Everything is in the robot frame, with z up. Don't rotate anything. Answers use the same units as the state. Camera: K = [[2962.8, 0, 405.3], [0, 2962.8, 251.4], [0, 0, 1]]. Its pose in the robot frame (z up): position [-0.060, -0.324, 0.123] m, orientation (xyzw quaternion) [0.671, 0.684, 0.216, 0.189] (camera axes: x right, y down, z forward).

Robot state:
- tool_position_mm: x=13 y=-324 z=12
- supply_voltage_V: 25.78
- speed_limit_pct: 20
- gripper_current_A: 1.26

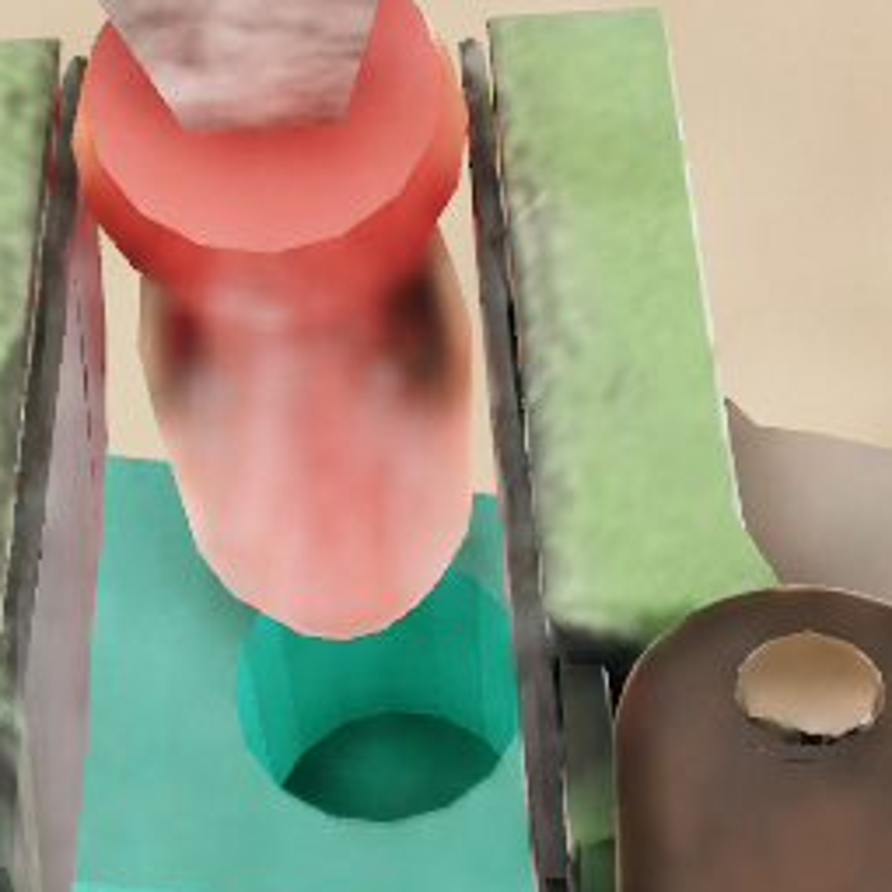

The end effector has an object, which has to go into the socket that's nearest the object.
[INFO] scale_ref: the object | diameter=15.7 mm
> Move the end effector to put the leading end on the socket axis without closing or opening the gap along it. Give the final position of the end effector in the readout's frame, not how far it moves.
x=16 y=-322 z=19

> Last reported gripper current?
1.26 A
